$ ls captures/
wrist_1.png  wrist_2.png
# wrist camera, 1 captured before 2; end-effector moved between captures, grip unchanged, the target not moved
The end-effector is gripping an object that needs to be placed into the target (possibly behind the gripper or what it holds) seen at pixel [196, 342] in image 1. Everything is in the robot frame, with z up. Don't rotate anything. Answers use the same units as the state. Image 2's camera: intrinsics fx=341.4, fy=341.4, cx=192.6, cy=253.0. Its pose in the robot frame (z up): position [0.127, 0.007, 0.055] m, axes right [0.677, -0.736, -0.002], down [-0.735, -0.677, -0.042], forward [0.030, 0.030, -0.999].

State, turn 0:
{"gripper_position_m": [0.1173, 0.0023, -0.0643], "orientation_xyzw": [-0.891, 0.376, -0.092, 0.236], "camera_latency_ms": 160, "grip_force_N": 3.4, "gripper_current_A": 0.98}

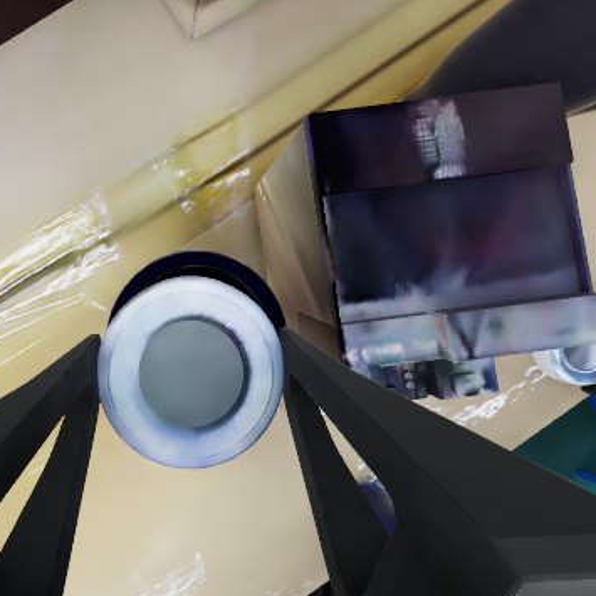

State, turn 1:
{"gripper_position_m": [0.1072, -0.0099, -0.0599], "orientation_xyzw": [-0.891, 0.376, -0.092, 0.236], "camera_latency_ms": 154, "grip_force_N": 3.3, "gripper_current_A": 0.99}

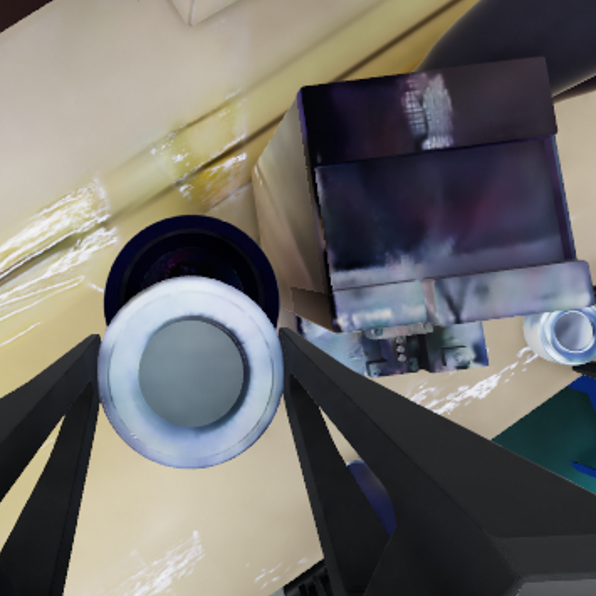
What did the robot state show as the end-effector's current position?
[0.1072, -0.0099, -0.0599]
